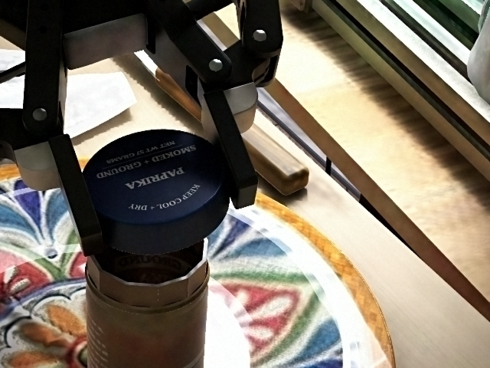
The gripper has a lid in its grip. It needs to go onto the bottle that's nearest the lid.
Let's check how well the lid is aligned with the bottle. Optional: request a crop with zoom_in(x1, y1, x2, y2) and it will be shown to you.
zoom_in(60, 120, 290, 350)
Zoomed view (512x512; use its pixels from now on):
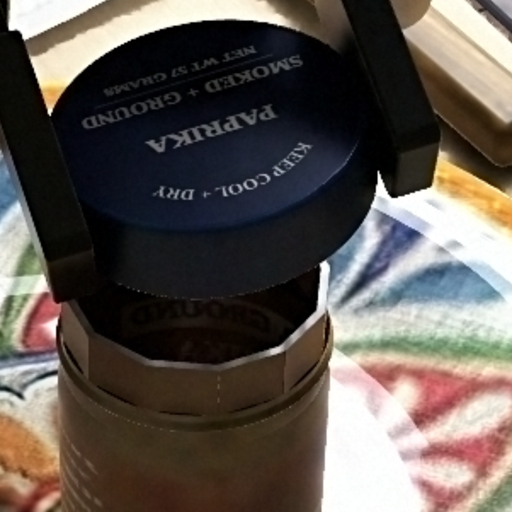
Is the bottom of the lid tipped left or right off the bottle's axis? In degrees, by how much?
8° right
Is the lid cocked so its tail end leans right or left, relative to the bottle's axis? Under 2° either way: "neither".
Left
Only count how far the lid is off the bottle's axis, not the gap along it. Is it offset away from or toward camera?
Toward
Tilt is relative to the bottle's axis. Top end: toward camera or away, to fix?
away
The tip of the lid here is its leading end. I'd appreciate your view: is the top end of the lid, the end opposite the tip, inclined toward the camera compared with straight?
Yes
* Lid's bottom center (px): (217, 184)
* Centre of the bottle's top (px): (196, 278)
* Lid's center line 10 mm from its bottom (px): (209, 136)
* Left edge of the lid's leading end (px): (56, 196)
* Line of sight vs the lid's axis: 48°
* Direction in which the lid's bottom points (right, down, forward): [0.07, 0.75, 0.66]
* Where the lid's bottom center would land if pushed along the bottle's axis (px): (212, 307)
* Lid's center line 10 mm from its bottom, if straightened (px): (219, 134)
